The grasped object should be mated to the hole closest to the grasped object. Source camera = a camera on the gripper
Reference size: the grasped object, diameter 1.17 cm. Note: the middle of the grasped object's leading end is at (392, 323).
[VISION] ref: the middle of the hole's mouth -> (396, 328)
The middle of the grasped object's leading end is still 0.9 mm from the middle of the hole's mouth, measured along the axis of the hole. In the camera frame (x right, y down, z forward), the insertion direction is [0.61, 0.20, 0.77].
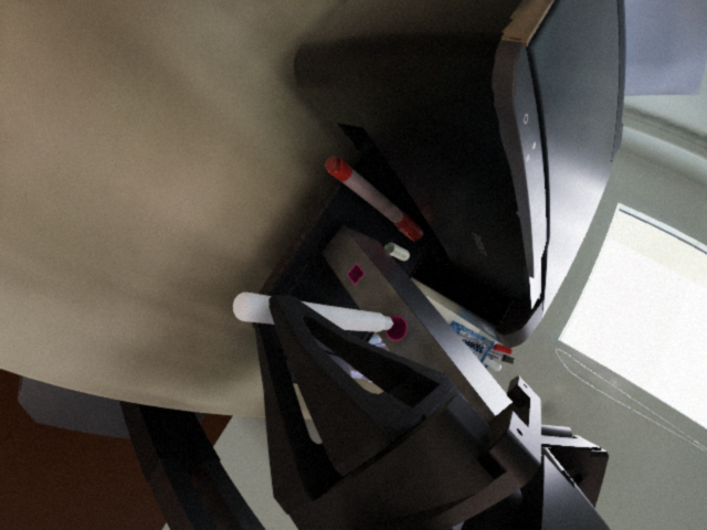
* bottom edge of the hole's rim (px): (394, 339)
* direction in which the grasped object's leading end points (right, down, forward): [0.61, 0.19, 0.77]
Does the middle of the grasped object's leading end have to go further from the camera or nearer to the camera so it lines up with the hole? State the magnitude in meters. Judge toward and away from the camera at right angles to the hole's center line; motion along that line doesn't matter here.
nearer, 0.0026 m
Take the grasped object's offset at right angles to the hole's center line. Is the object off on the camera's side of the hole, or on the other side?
the other side
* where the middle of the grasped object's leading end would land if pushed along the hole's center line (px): (393, 323)
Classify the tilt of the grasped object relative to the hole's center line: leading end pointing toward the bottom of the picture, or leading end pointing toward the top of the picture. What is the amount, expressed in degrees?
0°
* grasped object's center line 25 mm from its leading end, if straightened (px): (371, 321)
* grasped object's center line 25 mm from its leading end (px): (371, 321)
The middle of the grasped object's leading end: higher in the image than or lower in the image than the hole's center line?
higher
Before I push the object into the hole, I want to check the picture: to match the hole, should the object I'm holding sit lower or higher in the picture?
lower
